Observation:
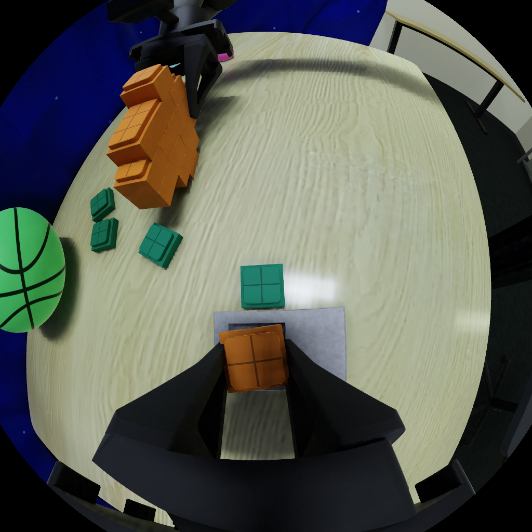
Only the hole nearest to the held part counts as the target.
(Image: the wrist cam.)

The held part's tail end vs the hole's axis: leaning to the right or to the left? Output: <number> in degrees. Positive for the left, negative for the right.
-6

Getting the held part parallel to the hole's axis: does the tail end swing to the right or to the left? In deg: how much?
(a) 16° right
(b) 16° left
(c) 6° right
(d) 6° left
d

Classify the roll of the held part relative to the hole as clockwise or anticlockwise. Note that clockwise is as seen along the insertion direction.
anticlockwise

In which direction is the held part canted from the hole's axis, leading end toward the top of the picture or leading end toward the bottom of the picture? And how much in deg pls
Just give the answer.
down, 2°

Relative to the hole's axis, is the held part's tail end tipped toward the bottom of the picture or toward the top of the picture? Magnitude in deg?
up, 2°

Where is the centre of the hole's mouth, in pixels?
[257, 351]

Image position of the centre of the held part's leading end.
[255, 354]

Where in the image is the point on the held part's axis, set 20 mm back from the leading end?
[254, 360]

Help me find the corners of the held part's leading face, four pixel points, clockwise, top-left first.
[224, 331], [278, 324], [285, 375], [232, 383]

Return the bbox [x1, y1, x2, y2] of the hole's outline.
[228, 322, 286, 378]

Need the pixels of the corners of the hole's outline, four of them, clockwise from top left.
[228, 323], [285, 322], [286, 378], [230, 378]

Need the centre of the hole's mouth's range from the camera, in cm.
13.5 cm

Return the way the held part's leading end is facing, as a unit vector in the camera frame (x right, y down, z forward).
[-0.04, 0.26, 0.96]

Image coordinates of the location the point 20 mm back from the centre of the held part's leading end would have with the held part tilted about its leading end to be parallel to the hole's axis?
[250, 361]

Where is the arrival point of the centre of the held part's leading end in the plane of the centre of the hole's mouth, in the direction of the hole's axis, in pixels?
[256, 352]
